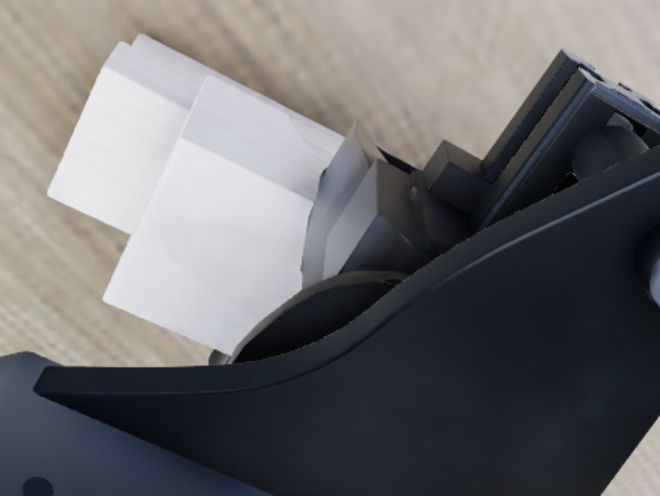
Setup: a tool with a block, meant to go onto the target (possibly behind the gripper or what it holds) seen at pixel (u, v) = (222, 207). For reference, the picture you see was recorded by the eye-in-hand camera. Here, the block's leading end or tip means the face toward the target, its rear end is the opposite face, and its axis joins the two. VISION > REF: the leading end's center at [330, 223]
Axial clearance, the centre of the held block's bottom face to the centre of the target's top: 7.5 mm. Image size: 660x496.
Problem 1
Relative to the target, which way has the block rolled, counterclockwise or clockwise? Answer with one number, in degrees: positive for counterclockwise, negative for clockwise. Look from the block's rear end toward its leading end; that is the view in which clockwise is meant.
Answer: 2

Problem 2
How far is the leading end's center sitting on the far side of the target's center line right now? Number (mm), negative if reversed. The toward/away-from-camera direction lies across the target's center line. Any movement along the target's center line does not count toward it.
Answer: -3.3

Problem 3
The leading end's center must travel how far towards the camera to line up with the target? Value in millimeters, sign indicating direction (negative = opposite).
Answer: -3.3

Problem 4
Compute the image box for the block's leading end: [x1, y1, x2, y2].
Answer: [140, 72, 519, 348]

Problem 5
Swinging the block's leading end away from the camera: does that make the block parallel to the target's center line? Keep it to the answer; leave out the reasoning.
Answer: no

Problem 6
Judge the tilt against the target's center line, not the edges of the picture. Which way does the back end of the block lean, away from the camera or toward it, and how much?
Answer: Toward the camera, 3 degrees.

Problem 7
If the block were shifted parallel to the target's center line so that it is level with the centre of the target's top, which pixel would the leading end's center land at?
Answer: [330, 203]

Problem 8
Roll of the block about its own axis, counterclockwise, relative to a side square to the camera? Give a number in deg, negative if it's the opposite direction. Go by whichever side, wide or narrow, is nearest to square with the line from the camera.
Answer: -30
